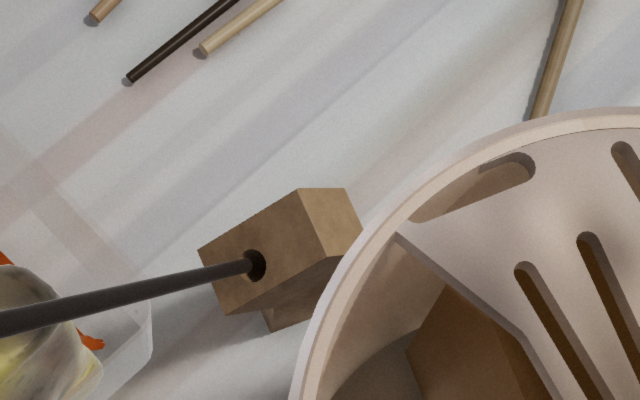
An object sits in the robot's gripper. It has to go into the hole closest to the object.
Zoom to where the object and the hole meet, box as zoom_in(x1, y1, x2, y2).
zoom_in(190, 170, 320, 300)
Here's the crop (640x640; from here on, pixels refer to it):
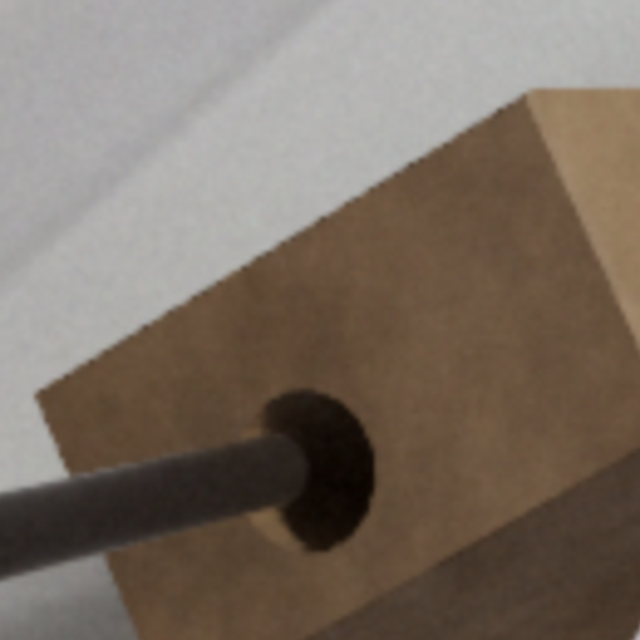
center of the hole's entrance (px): (305, 471)
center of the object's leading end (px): (279, 468)
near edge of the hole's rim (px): (375, 464)
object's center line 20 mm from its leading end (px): (116, 508)
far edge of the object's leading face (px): (247, 471)
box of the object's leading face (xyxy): [247, 432, 311, 504]
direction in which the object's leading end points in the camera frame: [0.42, -0.07, 0.90]
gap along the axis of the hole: 8 mm
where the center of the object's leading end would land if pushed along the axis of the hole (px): (351, 461)
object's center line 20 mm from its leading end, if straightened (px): (93, 487)
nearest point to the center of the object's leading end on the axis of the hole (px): (233, 479)
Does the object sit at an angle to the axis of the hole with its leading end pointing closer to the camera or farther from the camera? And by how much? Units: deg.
3.9 deg farther
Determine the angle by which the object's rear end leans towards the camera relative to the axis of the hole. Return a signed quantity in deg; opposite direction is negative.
3.9
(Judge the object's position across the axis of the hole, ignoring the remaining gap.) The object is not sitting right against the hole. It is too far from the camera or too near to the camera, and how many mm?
Too near to the camera, by 3 mm.
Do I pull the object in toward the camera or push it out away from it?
Push it out away from the camera, 3 mm.
